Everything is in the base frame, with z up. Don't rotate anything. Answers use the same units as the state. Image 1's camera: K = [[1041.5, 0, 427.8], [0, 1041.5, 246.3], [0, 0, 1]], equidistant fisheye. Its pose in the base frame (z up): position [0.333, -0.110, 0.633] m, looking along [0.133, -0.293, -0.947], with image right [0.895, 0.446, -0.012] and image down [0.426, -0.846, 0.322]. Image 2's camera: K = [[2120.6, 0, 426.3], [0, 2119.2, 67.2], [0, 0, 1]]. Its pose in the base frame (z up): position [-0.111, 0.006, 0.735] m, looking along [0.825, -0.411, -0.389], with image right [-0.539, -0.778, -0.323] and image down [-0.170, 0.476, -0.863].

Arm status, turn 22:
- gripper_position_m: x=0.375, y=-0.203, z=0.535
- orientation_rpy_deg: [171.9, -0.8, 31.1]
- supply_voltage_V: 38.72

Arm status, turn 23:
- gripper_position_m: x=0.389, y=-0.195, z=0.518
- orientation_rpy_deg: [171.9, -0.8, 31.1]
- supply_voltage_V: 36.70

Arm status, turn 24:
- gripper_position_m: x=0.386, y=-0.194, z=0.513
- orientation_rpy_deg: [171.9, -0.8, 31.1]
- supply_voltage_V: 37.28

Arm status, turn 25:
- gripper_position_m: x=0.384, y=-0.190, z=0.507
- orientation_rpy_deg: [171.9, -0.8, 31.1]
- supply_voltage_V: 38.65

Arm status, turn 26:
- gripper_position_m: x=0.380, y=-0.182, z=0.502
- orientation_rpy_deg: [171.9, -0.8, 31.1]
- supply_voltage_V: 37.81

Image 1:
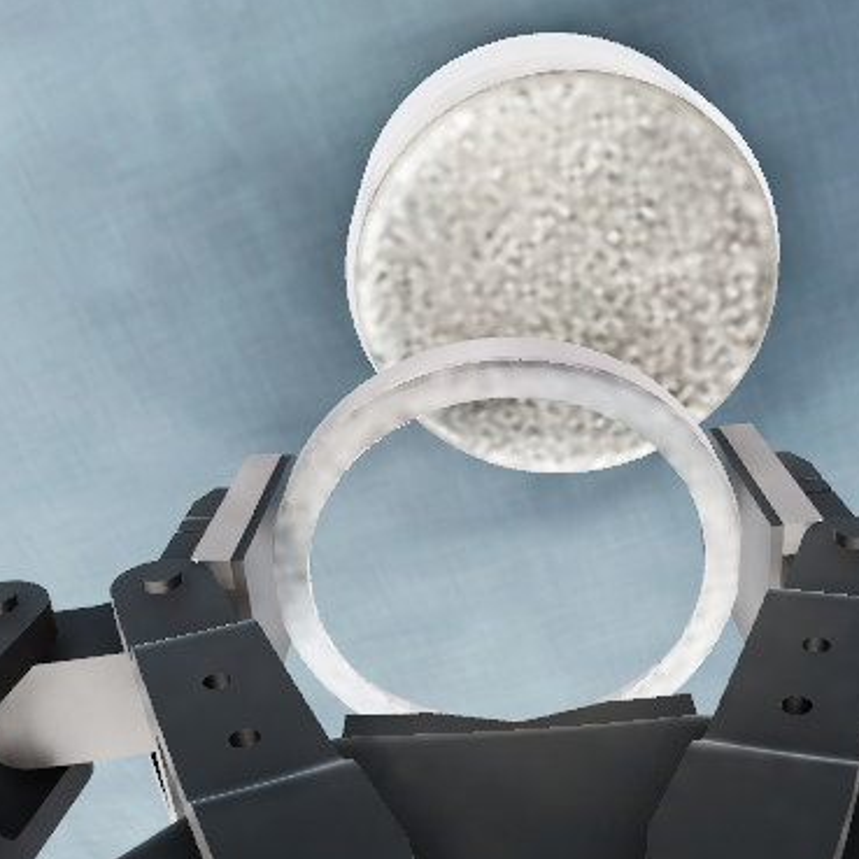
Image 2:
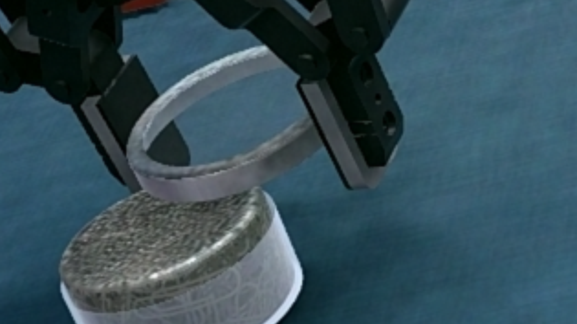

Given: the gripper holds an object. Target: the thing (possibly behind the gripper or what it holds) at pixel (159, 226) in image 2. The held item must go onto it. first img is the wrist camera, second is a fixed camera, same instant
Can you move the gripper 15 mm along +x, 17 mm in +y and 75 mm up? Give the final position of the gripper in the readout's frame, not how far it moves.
x=0.395, y=-0.165, z=0.577
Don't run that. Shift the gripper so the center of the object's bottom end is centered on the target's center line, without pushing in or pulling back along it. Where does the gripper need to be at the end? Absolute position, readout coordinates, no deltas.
x=0.371, y=-0.147, z=0.502
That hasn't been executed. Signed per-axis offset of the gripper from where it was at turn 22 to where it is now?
x=0.005, y=0.021, z=-0.033
